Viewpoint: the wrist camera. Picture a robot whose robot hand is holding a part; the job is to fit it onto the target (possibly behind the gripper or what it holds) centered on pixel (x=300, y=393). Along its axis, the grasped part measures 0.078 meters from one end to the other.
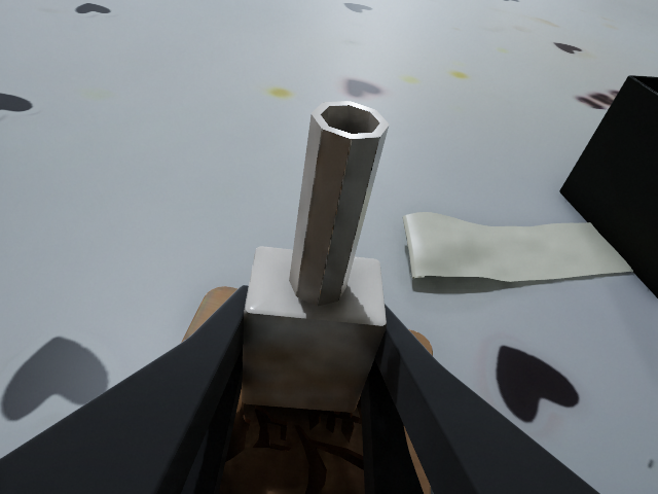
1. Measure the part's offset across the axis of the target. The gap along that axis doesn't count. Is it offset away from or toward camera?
Away
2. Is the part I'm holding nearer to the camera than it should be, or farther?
It's farther than it should be.
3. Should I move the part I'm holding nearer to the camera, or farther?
I should move it nearer.
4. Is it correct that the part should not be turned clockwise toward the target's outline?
No
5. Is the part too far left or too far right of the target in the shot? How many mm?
Left, 1 mm
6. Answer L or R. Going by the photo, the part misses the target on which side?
L
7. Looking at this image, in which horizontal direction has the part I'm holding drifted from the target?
To the left.
